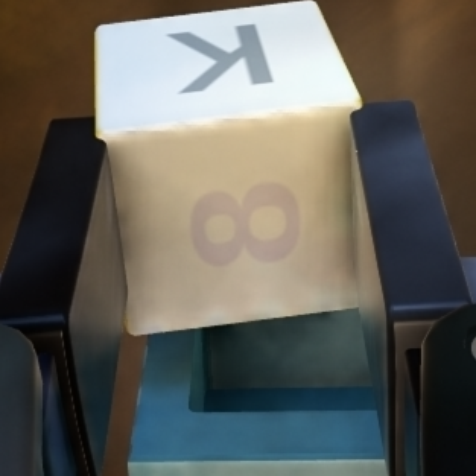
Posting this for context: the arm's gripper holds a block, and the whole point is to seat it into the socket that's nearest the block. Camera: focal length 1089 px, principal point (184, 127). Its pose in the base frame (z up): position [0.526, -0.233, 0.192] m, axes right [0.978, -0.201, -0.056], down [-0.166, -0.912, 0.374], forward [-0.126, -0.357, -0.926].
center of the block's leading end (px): (234, 255)
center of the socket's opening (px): (305, 344)
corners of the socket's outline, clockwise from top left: (198, 290), (403, 286), (435, 409), (187, 412)
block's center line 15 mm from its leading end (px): (225, 159)
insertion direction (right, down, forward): [0.06, 0.93, 0.37]
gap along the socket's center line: 13.7 mm
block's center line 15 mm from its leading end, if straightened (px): (229, 151)
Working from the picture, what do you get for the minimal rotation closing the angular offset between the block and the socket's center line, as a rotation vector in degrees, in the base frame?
[-8, 1, -2]
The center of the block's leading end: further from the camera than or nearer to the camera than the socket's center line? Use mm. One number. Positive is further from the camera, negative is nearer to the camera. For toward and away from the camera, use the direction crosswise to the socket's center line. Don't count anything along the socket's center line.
0.4
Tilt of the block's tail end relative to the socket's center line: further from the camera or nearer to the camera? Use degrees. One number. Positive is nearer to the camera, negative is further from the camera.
8
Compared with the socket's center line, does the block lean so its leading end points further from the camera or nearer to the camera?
further
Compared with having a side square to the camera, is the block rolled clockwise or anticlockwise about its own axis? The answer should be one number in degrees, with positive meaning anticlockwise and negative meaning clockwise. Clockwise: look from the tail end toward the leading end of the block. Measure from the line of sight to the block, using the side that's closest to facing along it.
4
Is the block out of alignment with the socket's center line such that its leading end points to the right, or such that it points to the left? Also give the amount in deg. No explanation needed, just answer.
right, 2°
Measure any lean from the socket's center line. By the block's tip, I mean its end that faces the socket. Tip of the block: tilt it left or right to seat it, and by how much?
Left by 2°
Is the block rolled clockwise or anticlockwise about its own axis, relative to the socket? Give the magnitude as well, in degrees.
anticlockwise, 7°
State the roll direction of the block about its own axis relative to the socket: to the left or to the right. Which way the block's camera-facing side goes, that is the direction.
right
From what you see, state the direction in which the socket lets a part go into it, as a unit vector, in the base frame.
[-0.14, -0.99, 0.00]
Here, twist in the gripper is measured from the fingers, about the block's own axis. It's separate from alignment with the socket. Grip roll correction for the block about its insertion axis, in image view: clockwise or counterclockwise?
clockwise
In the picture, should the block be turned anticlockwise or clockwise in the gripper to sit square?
clockwise
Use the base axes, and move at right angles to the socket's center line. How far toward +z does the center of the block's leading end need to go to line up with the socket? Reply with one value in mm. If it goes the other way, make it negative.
0.4
